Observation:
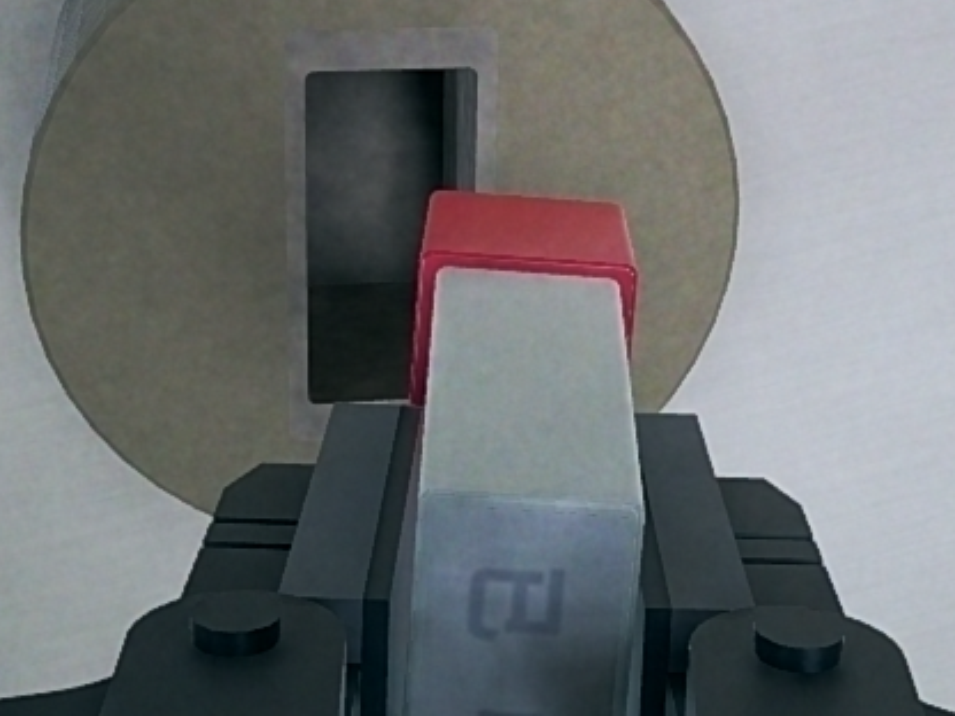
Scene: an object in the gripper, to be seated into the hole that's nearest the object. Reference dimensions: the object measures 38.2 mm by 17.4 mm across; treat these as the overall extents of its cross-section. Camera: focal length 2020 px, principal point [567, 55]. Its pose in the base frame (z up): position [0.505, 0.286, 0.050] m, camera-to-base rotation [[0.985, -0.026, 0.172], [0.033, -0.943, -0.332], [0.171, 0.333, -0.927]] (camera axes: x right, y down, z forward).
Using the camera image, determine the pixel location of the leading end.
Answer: [511, 399]

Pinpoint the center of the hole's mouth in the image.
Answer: [391, 239]

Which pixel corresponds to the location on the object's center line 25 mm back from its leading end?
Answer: [511, 502]

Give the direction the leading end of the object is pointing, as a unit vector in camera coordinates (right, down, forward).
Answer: [-0.03, -0.16, 0.99]

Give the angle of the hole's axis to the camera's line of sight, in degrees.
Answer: 25°

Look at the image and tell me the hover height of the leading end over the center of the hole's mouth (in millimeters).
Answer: 35 mm

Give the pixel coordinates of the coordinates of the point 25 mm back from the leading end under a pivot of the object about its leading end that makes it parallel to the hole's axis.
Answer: [556, 552]

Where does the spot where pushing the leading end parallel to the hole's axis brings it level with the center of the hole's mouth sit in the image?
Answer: [463, 237]

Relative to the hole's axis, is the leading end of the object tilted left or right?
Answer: right

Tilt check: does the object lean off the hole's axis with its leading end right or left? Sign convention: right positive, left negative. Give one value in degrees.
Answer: 6

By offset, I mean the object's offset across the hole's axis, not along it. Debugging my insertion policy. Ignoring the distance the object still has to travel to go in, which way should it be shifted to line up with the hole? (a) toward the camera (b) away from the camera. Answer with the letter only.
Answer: a

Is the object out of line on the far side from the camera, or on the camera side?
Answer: On the far side from the camera, 2 mm.

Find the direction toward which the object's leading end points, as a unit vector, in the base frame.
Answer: [0.15, -0.18, -0.97]

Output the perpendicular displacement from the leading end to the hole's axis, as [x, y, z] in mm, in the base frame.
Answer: [-7.8, 0.0, 0.0]

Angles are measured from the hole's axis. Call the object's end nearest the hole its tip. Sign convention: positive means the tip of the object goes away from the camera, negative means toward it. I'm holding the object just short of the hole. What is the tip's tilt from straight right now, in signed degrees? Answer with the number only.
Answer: 12

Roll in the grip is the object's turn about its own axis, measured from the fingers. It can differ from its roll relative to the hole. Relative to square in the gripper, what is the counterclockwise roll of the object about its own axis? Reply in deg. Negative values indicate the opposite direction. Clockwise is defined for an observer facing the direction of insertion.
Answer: -2

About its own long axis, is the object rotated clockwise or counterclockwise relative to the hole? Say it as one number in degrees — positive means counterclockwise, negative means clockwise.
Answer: -4
